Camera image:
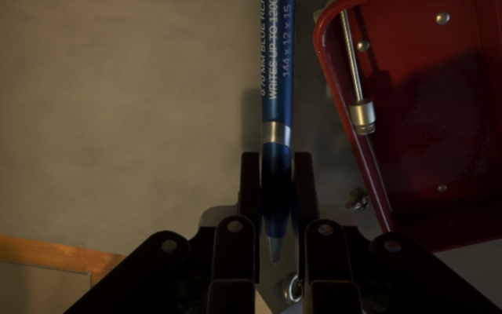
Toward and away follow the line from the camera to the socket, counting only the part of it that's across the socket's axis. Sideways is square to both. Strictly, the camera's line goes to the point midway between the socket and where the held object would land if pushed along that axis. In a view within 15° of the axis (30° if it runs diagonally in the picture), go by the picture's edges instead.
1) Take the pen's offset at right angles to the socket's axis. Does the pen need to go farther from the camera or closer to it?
Closer to the camera, by 6 mm.
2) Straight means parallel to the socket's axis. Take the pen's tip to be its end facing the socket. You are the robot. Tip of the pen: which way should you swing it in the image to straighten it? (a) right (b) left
a
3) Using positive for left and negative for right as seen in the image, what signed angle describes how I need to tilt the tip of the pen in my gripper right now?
-26°
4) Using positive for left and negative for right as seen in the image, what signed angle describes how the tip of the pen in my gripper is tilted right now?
26°
